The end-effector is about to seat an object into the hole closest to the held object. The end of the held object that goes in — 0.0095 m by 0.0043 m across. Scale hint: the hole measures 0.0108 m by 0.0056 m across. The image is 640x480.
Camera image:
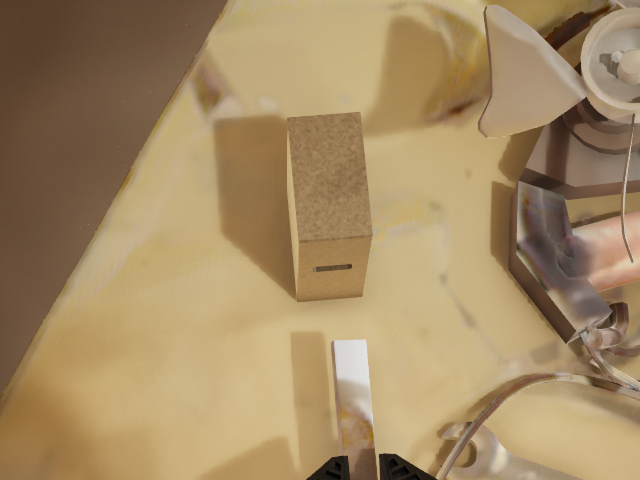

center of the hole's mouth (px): (332, 268)
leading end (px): (348, 341)
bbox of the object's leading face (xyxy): [329, 339, 366, 343]
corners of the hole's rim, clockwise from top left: (312, 267), (352, 263), (351, 269), (312, 272)
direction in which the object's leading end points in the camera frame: [-0.08, -0.96, 0.26]
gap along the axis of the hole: 20.2 mm
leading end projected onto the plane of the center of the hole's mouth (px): (341, 270)
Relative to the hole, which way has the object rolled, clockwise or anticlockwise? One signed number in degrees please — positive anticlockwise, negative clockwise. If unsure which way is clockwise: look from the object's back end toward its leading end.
-11
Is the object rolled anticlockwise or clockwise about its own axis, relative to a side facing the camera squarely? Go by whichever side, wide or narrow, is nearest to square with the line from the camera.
clockwise
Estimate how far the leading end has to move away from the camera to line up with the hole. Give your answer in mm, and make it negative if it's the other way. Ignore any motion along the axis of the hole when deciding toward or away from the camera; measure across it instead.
-3.0
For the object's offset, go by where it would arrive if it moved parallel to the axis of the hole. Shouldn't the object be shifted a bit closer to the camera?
Yes
